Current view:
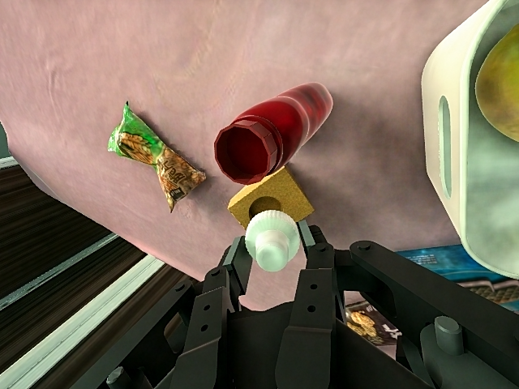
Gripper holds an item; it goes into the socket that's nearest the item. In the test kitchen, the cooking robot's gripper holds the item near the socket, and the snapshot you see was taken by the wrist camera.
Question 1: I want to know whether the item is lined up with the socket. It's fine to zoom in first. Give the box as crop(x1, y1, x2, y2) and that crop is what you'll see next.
crop(210, 160, 350, 300)
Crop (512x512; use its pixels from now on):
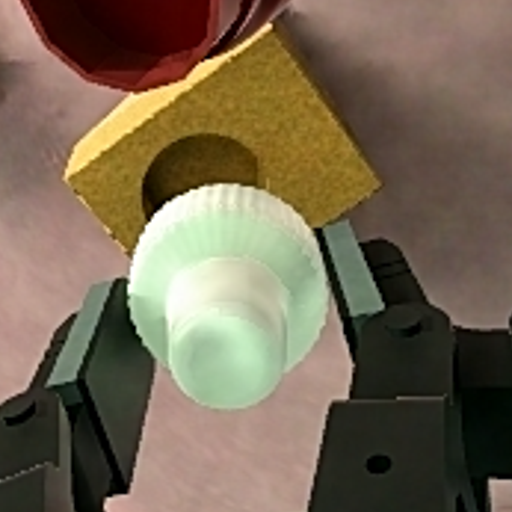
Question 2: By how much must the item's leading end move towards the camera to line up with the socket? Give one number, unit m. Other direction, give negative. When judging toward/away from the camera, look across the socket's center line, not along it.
-0.0124
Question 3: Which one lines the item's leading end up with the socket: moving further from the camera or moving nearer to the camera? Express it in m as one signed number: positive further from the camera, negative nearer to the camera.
0.0124
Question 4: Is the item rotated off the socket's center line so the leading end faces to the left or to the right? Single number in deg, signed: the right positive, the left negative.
6
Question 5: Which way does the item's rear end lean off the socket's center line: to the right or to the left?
left
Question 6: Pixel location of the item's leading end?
(227, 270)
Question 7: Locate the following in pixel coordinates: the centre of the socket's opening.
(205, 195)
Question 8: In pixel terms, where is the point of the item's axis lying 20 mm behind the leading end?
(226, 320)
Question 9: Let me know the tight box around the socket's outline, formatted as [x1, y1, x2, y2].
[140, 133, 268, 254]
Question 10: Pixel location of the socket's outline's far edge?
(218, 252)
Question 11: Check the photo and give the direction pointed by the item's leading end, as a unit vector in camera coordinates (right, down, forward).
[0.07, -0.26, 0.96]
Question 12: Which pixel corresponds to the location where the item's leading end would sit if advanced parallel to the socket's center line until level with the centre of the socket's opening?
(201, 158)
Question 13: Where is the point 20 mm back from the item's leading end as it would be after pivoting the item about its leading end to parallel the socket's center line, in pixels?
(239, 320)
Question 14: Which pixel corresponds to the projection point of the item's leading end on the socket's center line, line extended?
(232, 323)
